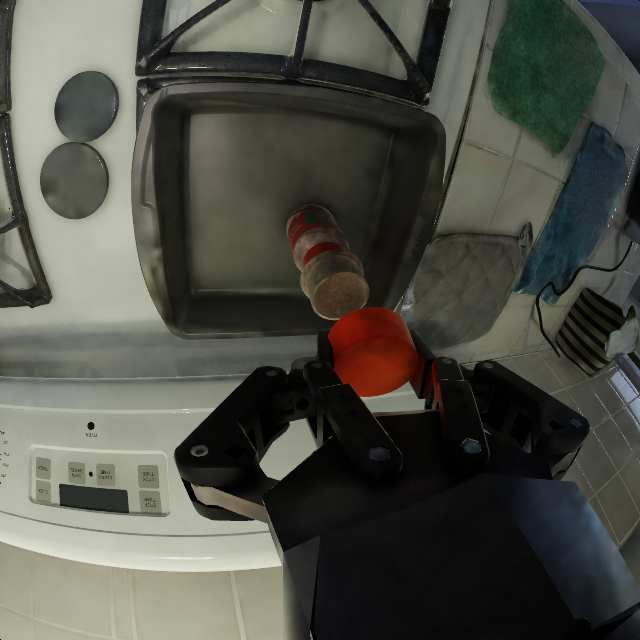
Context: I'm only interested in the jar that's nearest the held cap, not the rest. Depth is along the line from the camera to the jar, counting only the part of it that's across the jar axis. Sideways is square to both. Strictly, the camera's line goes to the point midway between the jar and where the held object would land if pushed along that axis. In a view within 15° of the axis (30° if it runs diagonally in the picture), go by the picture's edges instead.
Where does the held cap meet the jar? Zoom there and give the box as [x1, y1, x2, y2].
[280, 230, 450, 400]
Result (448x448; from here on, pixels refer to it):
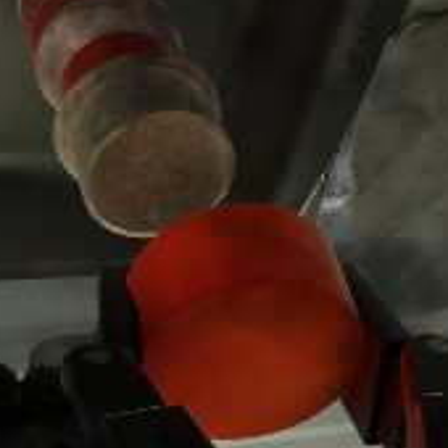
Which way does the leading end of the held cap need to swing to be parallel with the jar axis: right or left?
Left
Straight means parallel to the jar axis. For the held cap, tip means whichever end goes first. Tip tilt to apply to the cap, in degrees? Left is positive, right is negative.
+8°
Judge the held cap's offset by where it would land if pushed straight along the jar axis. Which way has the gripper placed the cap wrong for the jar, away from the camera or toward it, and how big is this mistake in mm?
Toward the camera, 3.7 mm.
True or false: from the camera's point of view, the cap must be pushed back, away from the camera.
True
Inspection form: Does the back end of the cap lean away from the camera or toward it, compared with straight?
The back end leans 5° toward the camera.
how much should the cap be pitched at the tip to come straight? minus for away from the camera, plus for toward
+5°
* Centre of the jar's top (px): (160, 178)
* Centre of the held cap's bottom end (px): (231, 287)
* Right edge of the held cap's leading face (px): (334, 252)
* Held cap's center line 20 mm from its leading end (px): (249, 363)
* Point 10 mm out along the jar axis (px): (172, 203)
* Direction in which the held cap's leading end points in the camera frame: [-0.05, -0.65, 0.76]
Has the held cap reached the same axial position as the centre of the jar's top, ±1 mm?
No
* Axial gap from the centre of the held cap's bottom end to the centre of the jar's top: 0.0439 m
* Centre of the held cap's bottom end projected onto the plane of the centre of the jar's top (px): (172, 160)
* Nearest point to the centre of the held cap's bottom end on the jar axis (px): (217, 307)
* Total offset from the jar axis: 0.0057 m
